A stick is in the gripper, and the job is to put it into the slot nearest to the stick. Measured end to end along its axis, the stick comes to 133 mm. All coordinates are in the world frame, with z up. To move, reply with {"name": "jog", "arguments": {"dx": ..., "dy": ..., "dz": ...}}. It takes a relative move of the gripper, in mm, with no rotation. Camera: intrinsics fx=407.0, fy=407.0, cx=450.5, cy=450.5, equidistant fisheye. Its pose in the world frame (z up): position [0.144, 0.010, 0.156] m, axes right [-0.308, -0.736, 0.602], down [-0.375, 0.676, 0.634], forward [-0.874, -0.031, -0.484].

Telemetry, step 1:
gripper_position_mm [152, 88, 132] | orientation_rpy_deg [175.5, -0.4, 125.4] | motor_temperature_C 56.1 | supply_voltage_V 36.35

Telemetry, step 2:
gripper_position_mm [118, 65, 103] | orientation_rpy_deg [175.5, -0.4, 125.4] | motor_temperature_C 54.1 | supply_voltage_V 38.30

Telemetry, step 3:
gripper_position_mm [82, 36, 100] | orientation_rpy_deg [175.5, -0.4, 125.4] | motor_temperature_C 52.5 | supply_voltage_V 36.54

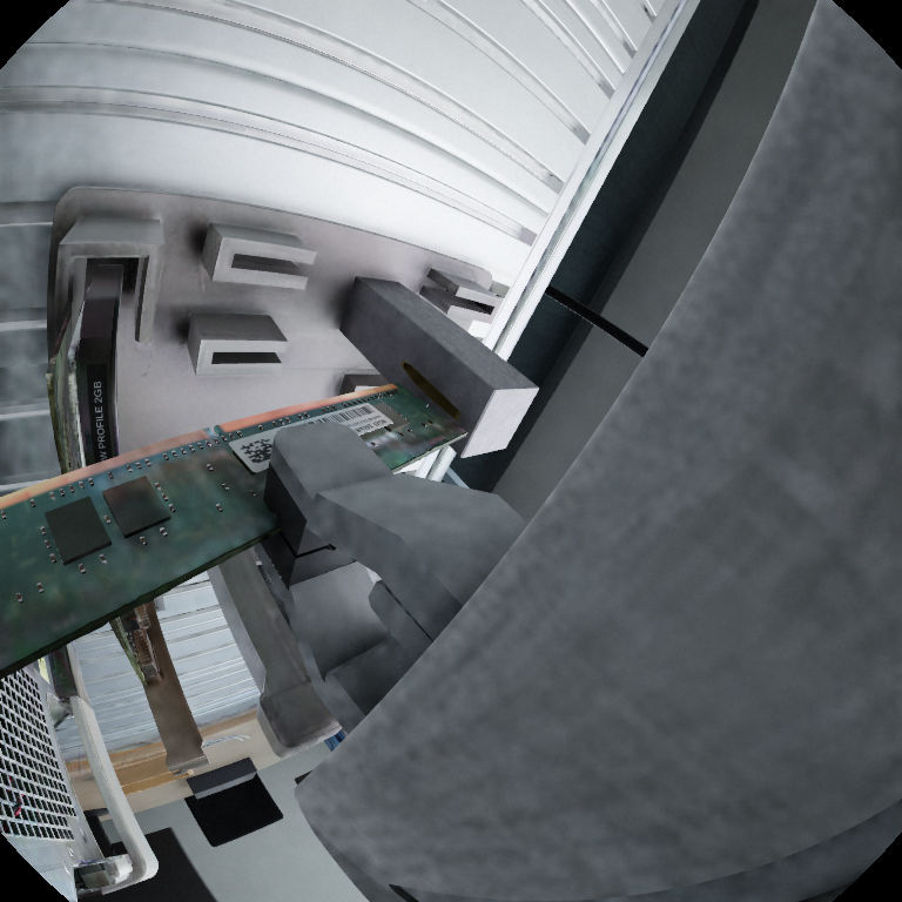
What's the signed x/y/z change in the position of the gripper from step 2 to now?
[-36, -29, -3]
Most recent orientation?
[175.5, -0.4, 125.4]
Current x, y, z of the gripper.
[82, 36, 100]
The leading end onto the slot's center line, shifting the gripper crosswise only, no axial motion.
{"name": "jog", "arguments": {"dx": 1, "dy": -1, "dz": -9}}
